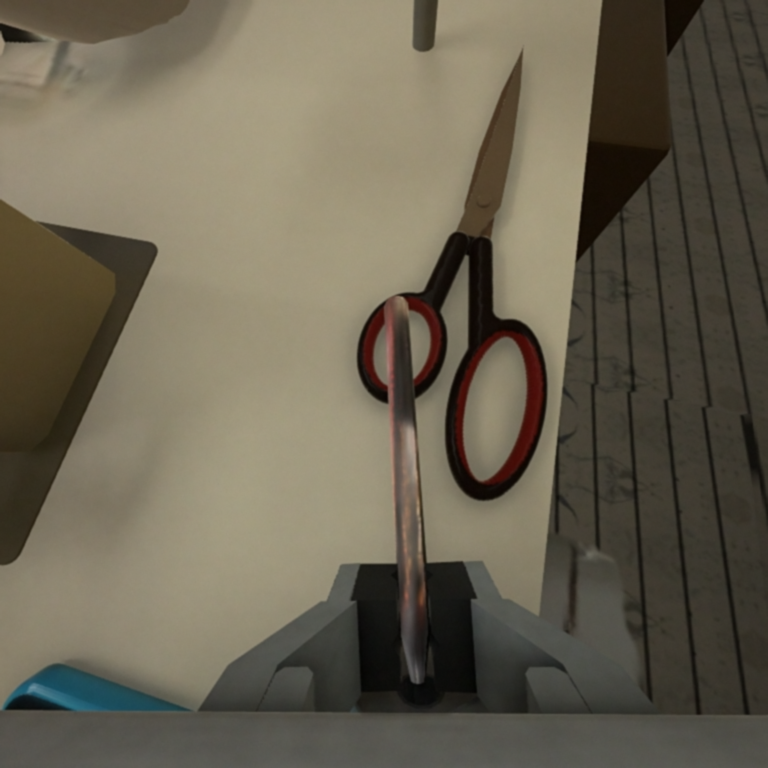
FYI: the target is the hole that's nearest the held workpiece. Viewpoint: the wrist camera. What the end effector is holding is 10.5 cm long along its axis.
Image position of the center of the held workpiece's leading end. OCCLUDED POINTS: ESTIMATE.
[418, 679]
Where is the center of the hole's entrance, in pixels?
[420, 688]
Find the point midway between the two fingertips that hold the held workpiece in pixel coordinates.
[412, 587]
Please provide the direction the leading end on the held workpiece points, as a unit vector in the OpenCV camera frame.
[0.04, 0.93, -0.36]
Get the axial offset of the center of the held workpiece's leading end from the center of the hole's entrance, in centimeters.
0.2 cm
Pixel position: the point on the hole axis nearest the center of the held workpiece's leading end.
[419, 680]
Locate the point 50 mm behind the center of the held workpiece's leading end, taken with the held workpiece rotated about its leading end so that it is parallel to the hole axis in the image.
[404, 457]
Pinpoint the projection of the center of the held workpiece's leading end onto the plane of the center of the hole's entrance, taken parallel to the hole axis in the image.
[418, 687]
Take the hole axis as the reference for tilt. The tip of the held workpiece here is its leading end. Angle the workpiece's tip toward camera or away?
away
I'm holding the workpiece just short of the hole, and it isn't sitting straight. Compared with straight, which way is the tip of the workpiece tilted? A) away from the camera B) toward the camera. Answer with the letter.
B
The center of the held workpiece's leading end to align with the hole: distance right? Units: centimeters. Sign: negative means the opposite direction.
0.0
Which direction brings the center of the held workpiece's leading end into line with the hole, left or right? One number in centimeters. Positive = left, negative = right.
0.0
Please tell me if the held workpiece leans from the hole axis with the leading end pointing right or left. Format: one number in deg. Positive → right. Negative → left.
0
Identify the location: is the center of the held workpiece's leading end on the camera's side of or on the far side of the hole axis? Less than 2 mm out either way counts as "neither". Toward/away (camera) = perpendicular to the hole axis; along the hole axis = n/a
neither
